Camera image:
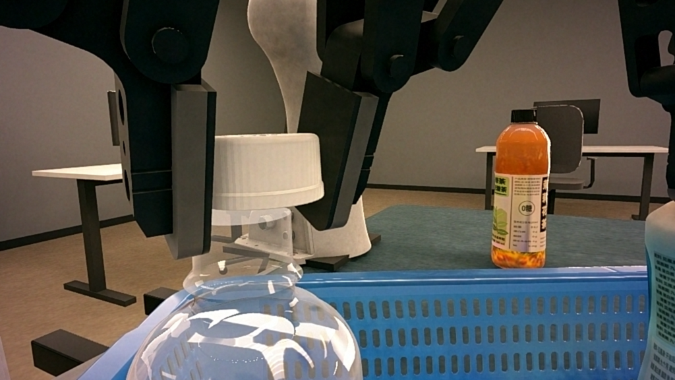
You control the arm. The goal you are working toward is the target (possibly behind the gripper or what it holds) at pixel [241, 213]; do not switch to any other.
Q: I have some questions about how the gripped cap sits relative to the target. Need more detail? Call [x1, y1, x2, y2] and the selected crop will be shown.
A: [110, 60, 350, 300]
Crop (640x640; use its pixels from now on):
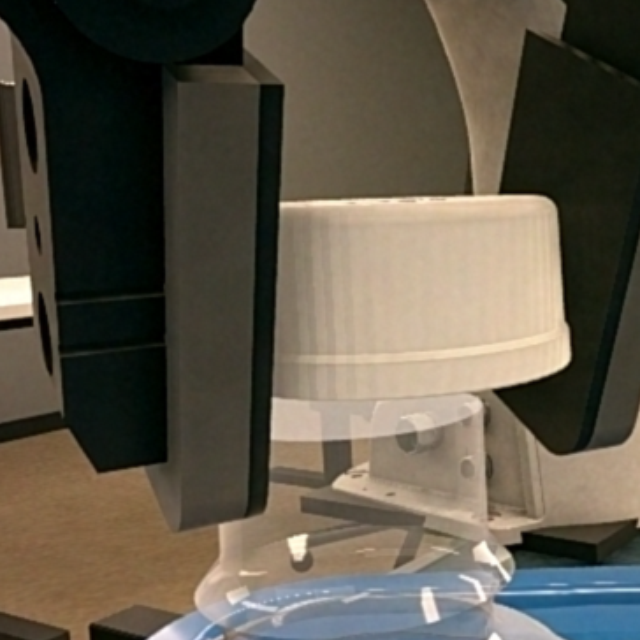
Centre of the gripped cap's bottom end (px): (403, 366)
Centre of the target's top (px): (350, 410)
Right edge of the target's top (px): (483, 401)
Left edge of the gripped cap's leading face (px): (227, 377)
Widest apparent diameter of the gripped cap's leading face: 343 px
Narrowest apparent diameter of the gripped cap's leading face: 59 px
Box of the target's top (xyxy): [212, 386, 481, 440]
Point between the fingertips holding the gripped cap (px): (391, 378)
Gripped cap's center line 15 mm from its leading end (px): (393, 200)
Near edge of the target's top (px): (348, 439)
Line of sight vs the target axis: 78.8 deg
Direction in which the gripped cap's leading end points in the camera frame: [0.03, 0.99, 0.16]
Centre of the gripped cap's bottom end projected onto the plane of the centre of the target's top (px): (406, 415)
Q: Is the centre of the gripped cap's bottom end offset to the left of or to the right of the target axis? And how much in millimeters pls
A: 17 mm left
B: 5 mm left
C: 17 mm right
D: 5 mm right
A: D
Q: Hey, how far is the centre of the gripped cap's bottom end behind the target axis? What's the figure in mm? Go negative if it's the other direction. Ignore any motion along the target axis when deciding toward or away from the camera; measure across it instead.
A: -4
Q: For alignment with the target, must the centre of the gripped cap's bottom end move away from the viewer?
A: Yes
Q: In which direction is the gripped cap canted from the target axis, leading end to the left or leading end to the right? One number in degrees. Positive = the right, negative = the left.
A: 0.7
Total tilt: 1.1 deg
